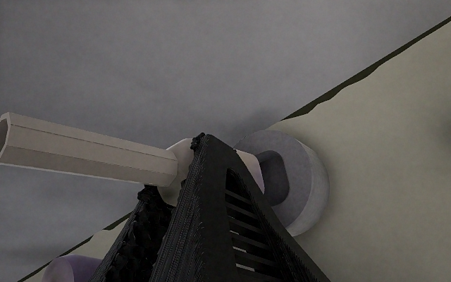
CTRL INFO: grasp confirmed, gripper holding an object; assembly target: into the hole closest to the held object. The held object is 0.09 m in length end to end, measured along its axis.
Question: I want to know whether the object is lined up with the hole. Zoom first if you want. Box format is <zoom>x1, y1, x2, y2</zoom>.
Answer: <zoom>60, 2, 340, 282</zoom>
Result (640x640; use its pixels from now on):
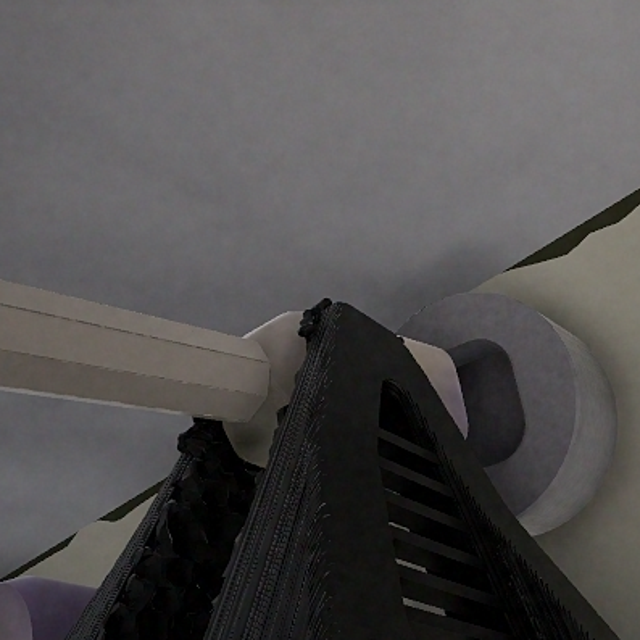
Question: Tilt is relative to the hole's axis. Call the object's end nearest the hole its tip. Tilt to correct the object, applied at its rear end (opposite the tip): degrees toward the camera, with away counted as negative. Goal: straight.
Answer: 5°
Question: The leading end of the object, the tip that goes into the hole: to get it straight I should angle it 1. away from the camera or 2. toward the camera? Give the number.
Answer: 1
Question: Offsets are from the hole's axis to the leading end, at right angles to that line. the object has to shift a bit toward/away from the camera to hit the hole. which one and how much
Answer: toward, 6 mm
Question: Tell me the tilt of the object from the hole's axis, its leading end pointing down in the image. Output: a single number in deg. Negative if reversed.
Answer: -4
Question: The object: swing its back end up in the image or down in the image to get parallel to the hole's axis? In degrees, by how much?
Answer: Up, 4 degrees
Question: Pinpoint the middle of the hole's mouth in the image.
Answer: (460,408)
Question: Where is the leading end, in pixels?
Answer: (421,415)
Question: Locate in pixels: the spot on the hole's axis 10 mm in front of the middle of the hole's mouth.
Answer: (432,398)
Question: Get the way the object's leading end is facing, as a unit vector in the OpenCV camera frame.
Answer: [0.65, 0.21, 0.73]
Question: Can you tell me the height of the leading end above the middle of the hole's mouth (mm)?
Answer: 3 mm
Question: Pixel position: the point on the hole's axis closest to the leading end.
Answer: (453,405)
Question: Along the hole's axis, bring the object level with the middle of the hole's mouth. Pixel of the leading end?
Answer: (428,417)
